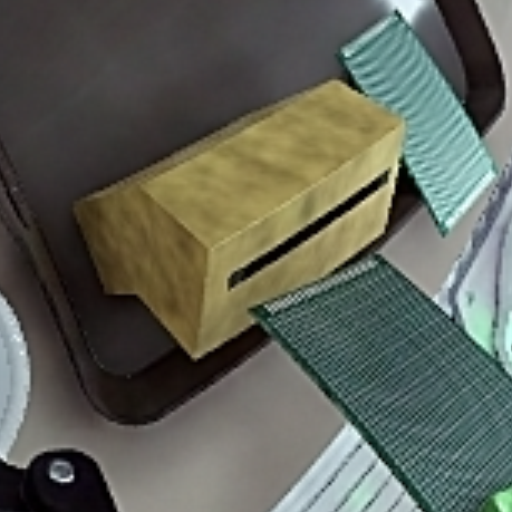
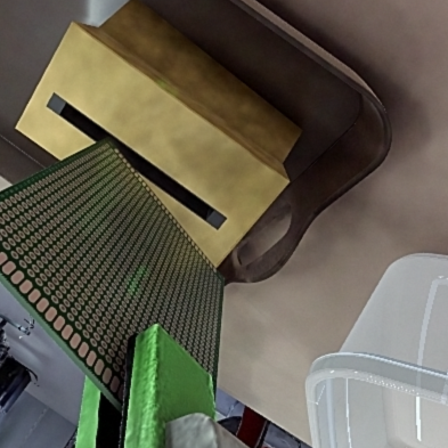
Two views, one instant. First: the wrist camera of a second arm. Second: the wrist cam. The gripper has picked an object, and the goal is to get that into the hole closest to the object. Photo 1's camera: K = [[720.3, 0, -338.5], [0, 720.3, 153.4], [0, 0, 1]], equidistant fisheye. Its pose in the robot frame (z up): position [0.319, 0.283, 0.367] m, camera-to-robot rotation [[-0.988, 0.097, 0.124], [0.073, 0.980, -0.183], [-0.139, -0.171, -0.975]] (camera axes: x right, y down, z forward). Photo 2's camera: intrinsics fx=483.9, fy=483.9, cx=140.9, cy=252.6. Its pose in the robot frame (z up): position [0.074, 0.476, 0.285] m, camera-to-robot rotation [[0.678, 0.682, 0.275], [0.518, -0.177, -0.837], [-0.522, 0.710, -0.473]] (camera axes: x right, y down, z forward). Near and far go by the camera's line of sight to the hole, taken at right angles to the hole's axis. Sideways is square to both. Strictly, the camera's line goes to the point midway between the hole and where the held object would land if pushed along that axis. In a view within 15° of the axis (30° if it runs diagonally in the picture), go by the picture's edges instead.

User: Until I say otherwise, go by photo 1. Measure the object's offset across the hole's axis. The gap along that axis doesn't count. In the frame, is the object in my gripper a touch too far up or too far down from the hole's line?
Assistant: down

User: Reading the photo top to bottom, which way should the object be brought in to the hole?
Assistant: Toward the top

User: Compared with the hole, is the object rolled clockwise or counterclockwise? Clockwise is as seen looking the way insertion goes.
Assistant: clockwise

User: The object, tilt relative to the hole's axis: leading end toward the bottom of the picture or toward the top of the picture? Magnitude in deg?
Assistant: 0 degrees

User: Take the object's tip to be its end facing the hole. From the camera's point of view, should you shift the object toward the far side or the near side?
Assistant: The far side

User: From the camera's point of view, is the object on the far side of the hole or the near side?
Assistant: The near side

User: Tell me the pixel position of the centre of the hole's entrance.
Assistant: x=318, y=225

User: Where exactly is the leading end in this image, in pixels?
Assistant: x=320, y=280

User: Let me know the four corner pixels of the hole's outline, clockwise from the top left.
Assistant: x=243, y=267, x=381, y=175, x=378, y=188, x=241, y=281

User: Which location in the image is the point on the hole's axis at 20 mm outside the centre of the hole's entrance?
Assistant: x=352, y=254

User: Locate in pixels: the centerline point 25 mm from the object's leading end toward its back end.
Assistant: x=366, y=323

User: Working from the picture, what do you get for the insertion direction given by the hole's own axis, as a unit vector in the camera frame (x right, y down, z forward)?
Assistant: [-0.06, -0.44, 0.89]

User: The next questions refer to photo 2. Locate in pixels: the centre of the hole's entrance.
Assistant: x=137, y=162

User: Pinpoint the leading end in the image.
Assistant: x=166, y=210

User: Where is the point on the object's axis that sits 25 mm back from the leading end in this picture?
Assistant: x=157, y=228

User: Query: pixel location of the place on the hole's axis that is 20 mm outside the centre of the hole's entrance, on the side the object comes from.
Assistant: x=128, y=171

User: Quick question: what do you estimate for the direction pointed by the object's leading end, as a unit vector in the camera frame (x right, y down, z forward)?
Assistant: [0.19, -0.35, 0.92]

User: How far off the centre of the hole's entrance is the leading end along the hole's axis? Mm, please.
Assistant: 22.8 mm

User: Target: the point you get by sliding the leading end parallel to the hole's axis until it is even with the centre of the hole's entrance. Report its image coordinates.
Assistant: x=173, y=197

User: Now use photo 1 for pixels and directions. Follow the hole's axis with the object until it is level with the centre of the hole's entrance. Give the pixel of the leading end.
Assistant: x=279, y=244
